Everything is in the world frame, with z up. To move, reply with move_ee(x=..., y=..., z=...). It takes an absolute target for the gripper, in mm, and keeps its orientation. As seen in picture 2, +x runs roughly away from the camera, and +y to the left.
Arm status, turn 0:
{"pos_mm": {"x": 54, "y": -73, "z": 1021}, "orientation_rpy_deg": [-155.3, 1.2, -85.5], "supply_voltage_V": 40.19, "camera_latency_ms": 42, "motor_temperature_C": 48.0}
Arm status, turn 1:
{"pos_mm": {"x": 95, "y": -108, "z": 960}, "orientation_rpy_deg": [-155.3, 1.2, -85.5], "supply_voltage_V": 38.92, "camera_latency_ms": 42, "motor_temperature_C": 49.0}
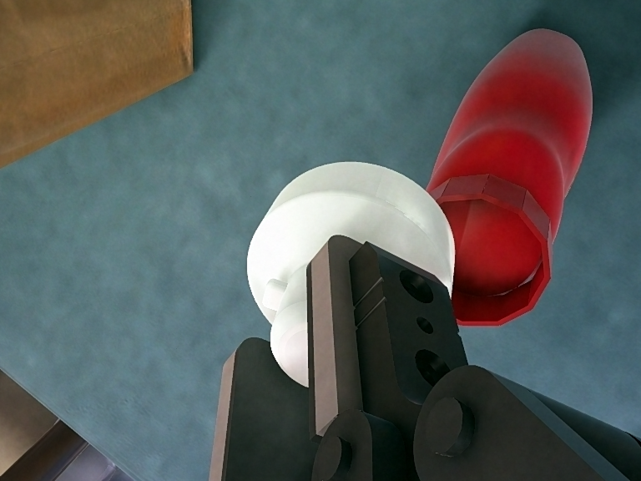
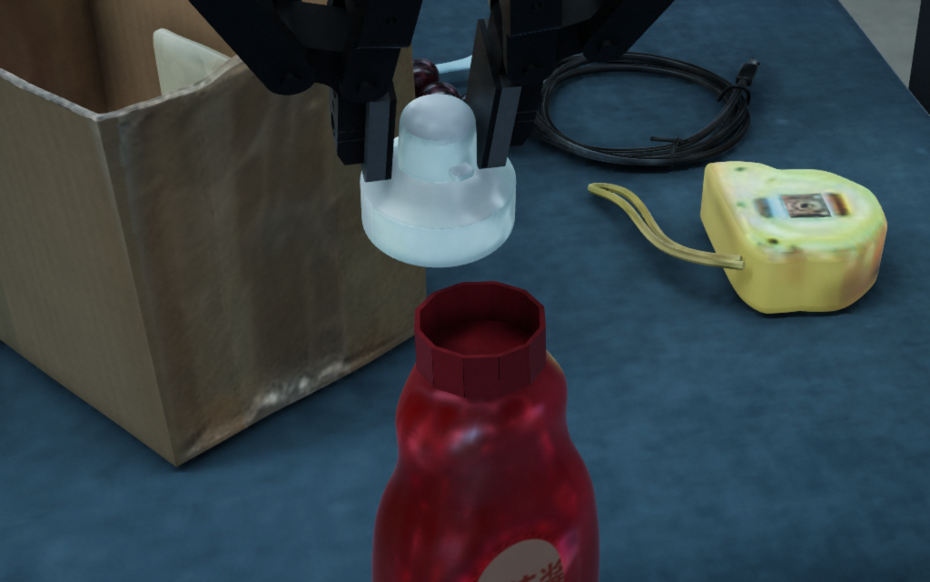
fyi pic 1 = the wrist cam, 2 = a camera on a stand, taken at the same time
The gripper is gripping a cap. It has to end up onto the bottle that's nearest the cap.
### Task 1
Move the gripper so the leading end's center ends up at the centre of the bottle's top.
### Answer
move_ee(x=71, y=-116, z=942)

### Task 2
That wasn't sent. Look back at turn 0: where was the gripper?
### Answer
{"x": 54, "y": -73, "z": 1021}

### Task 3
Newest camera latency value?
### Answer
42 ms
